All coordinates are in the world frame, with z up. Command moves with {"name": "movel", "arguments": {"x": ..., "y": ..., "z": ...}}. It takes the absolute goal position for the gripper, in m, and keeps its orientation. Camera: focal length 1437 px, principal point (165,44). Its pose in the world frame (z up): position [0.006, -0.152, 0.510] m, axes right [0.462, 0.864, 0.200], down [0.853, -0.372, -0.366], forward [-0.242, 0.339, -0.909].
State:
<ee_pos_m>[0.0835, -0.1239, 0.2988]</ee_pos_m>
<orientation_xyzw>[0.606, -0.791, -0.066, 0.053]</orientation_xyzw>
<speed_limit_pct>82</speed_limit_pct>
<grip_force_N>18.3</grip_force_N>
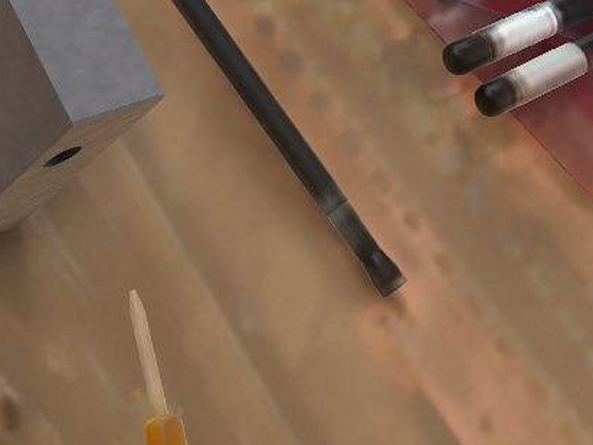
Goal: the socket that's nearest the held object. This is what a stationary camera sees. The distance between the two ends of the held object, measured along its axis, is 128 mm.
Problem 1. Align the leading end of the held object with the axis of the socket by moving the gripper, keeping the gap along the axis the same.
{"name": "movel", "arguments": {"x": 0.0835, "y": -0.1241, "z": 0.2984}}

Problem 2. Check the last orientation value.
[0.606, -0.791, -0.066, 0.053]
